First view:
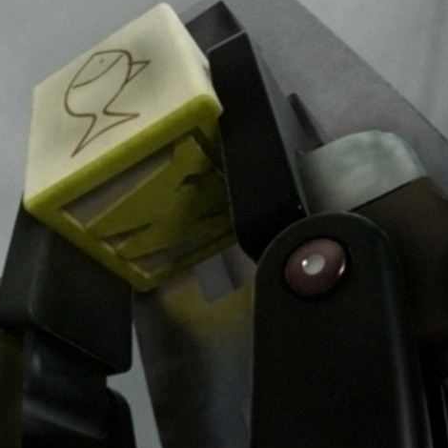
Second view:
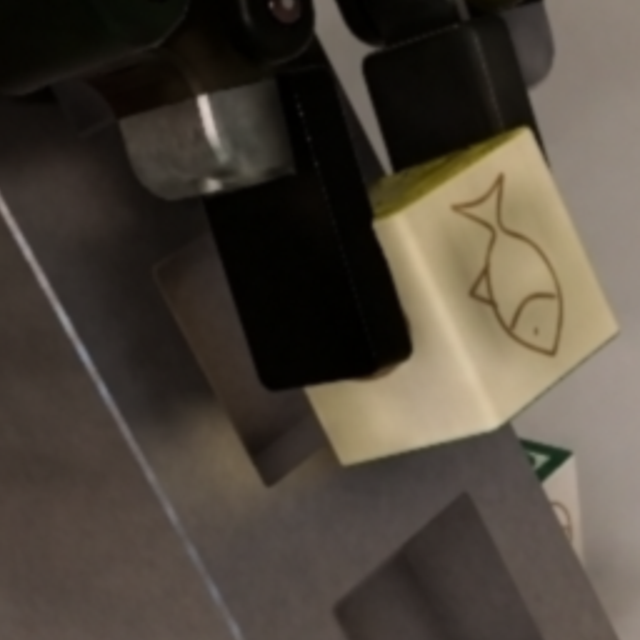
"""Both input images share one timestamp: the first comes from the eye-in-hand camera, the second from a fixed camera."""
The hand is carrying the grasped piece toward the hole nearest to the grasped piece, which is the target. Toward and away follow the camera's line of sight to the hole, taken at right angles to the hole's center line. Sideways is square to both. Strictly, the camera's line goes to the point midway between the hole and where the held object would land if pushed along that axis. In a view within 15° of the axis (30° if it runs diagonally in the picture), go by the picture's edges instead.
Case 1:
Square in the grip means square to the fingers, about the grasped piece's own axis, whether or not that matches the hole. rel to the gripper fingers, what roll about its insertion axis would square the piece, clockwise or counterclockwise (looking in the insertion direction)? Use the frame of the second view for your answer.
clockwise
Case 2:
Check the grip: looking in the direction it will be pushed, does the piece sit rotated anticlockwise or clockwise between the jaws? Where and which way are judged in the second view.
It sits rotated anticlockwise between the jaws.
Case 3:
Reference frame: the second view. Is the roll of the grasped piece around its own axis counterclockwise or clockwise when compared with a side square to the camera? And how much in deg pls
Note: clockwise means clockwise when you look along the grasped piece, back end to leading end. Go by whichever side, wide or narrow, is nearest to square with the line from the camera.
12° counterclockwise
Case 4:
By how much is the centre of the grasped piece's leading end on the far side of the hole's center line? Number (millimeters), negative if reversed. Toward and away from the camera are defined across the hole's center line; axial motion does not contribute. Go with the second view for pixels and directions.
11.2
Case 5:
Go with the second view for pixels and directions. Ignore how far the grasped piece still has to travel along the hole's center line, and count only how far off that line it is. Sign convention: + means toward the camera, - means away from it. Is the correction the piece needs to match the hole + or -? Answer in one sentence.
The correction is +.
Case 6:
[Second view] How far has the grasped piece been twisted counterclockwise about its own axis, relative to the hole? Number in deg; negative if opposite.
-1
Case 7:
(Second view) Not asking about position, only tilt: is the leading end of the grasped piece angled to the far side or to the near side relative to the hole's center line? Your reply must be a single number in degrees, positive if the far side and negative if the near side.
1
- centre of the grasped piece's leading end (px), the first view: (196,195)
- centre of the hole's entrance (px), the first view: (257,188)
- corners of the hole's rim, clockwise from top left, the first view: (164,174), (294,91), (378,202), (206,305)
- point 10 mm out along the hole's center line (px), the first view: (232,158)
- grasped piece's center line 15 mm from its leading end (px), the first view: (152,147)
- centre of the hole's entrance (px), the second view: (285,326)
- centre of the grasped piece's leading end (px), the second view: (359,321)
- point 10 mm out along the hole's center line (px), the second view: (335,309)
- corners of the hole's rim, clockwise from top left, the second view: (146,265), (304,170), (411,381), (266,489)
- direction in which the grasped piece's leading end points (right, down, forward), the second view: [-0.72, 0.14, 0.68]
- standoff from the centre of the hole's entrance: 2.0 mm
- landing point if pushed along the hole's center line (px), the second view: (350,324)
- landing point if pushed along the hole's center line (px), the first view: (201,200)
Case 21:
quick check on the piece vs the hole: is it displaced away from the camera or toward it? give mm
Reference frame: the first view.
away from the camera, 7.0 mm
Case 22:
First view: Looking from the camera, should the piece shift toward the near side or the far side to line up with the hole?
Near side
